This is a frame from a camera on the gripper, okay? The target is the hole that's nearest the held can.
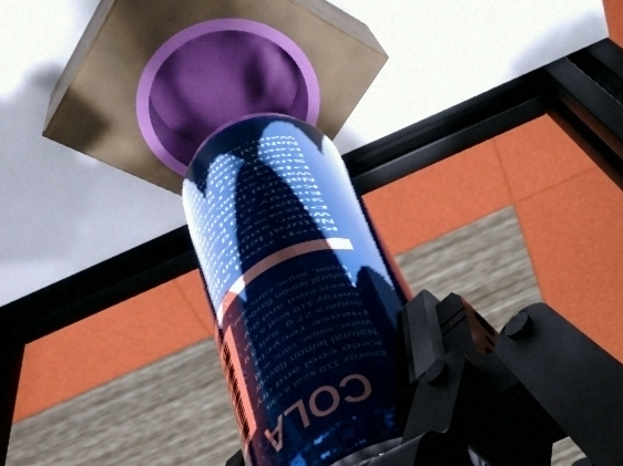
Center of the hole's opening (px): (230, 106)
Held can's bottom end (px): (259, 172)
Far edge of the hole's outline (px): (246, 173)
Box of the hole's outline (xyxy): [148, 30, 308, 176]
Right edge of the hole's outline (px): (307, 89)
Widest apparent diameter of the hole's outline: 160 px
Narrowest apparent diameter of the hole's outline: 145 px
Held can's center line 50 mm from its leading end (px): (295, 269)
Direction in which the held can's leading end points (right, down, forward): [-0.29, -0.57, 0.77]

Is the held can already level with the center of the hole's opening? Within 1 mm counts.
No
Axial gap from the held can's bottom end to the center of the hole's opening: 24.2 mm
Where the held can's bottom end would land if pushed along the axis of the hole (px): (250, 140)
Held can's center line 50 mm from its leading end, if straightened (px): (281, 258)

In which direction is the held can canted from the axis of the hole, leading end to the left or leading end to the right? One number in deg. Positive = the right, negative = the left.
-3.7

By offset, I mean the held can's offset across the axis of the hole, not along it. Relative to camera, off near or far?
Far

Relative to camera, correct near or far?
Near

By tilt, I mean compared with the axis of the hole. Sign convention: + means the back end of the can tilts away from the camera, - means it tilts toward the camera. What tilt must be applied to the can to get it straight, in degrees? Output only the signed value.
-5.7

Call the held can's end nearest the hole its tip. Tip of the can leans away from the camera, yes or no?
No
